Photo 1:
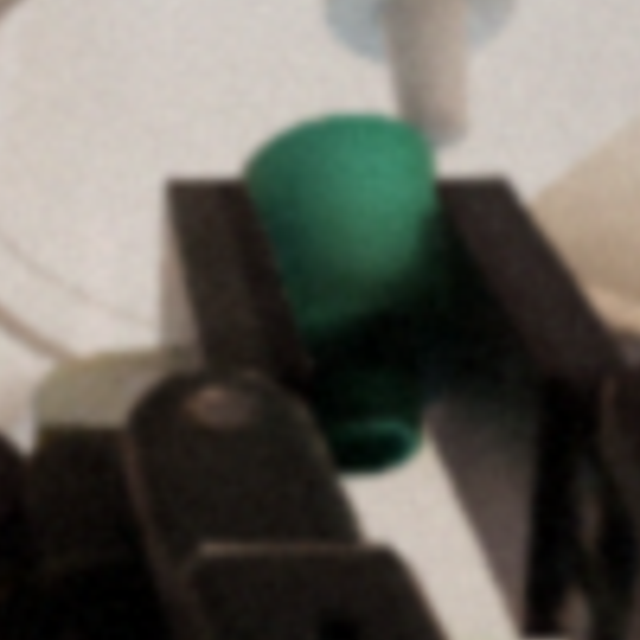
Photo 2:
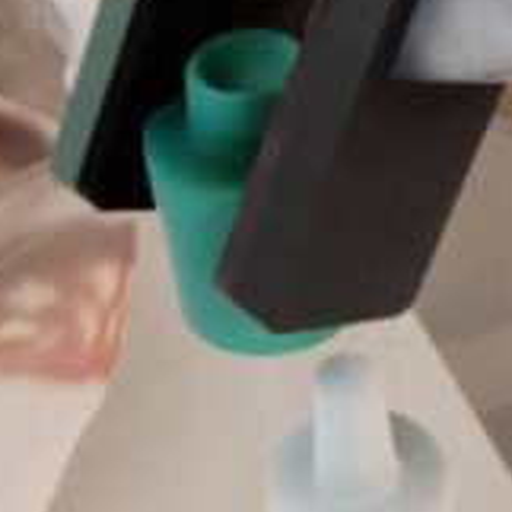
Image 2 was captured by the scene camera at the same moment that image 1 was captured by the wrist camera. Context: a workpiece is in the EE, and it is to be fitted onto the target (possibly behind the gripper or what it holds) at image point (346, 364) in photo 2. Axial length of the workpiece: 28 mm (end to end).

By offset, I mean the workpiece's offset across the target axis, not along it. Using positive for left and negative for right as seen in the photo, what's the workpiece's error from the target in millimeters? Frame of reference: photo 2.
+6.2 mm

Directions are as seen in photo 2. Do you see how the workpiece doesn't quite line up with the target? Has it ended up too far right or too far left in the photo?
It's ended up too far left.

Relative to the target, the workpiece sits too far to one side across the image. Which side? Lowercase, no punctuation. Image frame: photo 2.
left

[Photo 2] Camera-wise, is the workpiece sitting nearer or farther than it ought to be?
farther

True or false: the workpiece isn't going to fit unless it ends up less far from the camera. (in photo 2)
True
